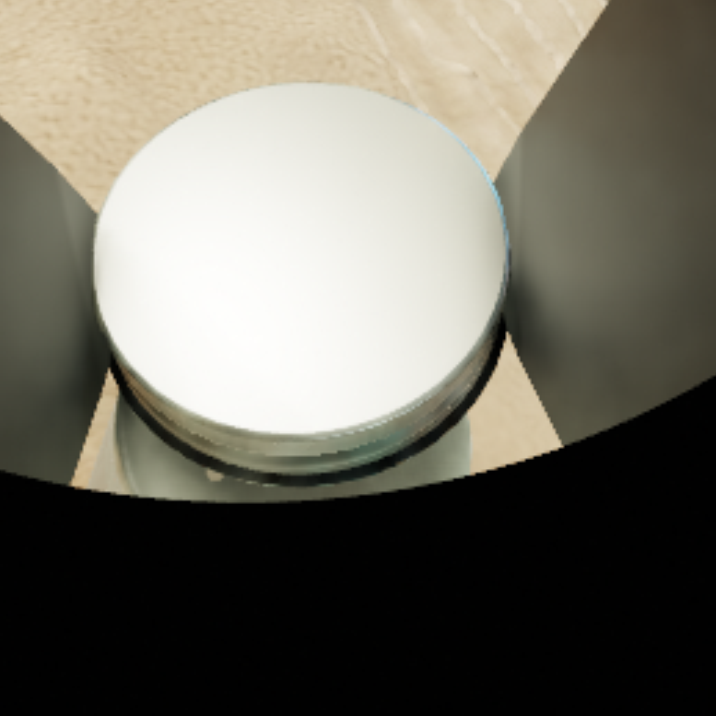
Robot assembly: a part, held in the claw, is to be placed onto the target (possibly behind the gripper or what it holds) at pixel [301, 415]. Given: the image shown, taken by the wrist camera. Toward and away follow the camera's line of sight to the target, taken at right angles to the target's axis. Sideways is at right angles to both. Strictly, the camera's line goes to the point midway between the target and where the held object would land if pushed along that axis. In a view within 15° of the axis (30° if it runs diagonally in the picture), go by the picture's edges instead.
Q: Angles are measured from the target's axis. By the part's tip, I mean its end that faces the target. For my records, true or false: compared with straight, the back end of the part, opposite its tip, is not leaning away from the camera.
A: True
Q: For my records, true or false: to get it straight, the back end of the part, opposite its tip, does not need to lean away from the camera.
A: False
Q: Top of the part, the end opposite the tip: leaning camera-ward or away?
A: Camera-ward
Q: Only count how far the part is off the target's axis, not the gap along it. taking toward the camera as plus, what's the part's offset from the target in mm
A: -10.5 mm
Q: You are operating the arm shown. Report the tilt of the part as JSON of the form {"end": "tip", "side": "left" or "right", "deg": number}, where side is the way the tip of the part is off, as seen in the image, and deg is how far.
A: {"end": "tip", "side": "right", "deg": 14}
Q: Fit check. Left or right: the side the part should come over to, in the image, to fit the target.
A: Right
